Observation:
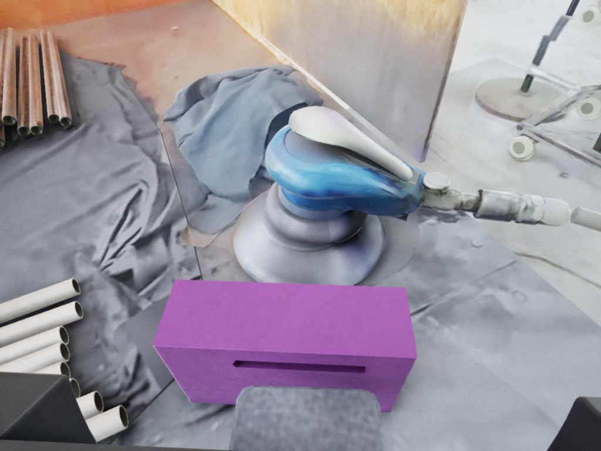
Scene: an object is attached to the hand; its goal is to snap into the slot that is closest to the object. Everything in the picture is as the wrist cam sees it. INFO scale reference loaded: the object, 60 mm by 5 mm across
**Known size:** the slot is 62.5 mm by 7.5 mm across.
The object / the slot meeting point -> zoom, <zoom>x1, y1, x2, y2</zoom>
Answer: <zoom>200, 201, 450, 451</zoom>
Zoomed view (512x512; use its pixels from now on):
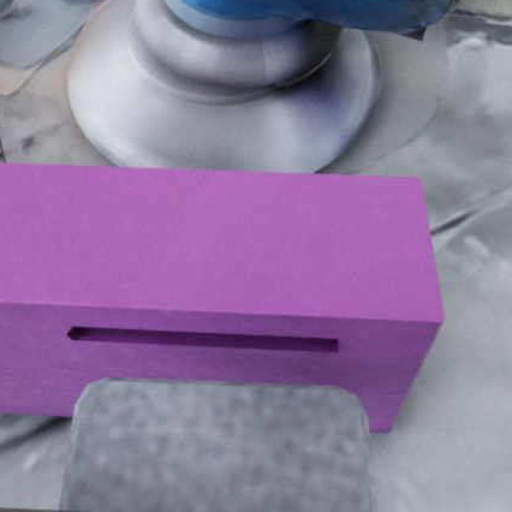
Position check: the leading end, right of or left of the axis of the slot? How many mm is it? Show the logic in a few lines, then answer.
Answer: Leading end at (221,381), slot at (204,339)
Gap along the axis ≈ 10.2 mm
Pushed straight in, it lands at (223,333)
Its miss has a component of 18.4 px right
Scale that way ≈ 4.52 px/mm
Offset = 18.4 / 4.52 = 4.1 mm
Final answer: 4.1 mm right
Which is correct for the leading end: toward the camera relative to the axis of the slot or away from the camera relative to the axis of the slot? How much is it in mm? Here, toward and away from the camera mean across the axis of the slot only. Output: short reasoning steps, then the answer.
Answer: Leading end at (221,381), slot at (204,339)
Gap along the axis ≈ 10.2 mm
Pushed straight in, it lands at (223,333)
Its miss has a component of 7.0 px toward the camera
Scale that way ≈ 1.9 px/mm
Offset = 7.0 / 1.9 = 3.7 mm
Final answer: 3.7 mm toward
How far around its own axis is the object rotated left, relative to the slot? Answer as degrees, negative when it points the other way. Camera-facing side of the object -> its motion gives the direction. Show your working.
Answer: Across its leading end, its midline runs from (91,376) to (352,386)
Matched to the slot, that would run from (91,376) to (352,385)
So it's rolled about 0°
Final answer: 0
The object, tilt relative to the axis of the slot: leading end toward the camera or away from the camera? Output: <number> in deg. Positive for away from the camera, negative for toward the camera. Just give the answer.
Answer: 2
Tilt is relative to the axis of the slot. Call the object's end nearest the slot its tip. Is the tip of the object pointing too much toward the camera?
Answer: No
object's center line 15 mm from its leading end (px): (219,458)
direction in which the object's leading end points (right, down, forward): [0.04, -0.70, 0.71]
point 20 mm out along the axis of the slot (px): (198,435)
